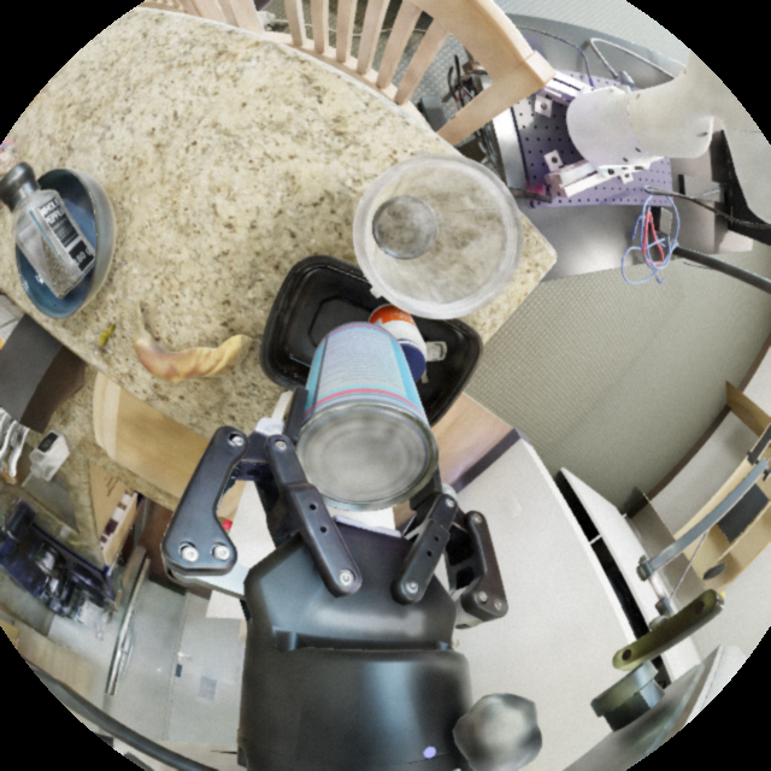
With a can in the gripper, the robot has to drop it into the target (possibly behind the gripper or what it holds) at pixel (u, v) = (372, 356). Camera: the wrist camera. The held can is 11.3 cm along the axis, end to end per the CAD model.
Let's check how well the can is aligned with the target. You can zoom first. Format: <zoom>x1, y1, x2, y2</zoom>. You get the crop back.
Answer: <zoom>160, 180, 560, 580</zoom>
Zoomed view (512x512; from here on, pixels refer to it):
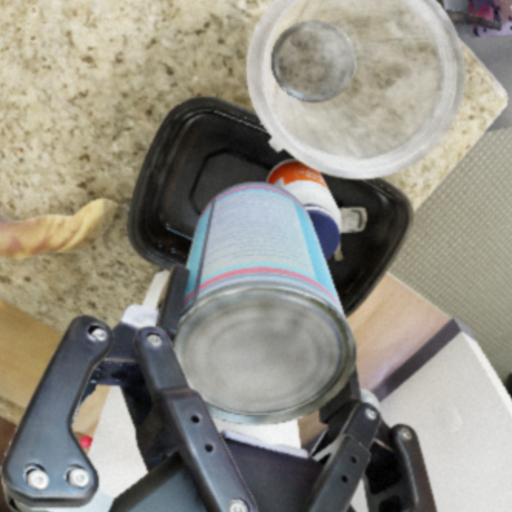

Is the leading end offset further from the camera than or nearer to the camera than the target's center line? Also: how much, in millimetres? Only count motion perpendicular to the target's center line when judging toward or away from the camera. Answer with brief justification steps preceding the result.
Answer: Leading end at [254, 236], target at [272, 226]
Gap along the axis ≈ 71.1 mm
Pushed straight in, it lands at [253, 195]
Its miss has a component of 32.4 px nearer to the camera
Scale that way ≈ 1.16 px/mm
Offset = 32.4 / 1.16 = 27.9 mm
=> 27.9 mm nearer

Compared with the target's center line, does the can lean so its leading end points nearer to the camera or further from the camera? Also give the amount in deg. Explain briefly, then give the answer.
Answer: Leading end at [254, 236]
50 mm back along its center line: [256, 279]
If it were straight, that would be at [255, 280]
The difference has a component of 1.0 px nearer to the camera
At about 1.64 px/mm, that's 1.0 / 1.64 = 0.6 mm
Its rear end leans asin(0.6 / 50) = 1° that way, so its leading end points further from the camera
=> 1 degree further

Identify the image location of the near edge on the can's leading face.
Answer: [249, 181]

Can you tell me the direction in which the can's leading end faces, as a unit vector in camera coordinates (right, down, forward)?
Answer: [-0.09, -0.50, 0.86]

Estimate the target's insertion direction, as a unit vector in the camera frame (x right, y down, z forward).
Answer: [-0.09, -0.51, 0.86]

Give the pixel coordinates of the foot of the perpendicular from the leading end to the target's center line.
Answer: [277, 273]
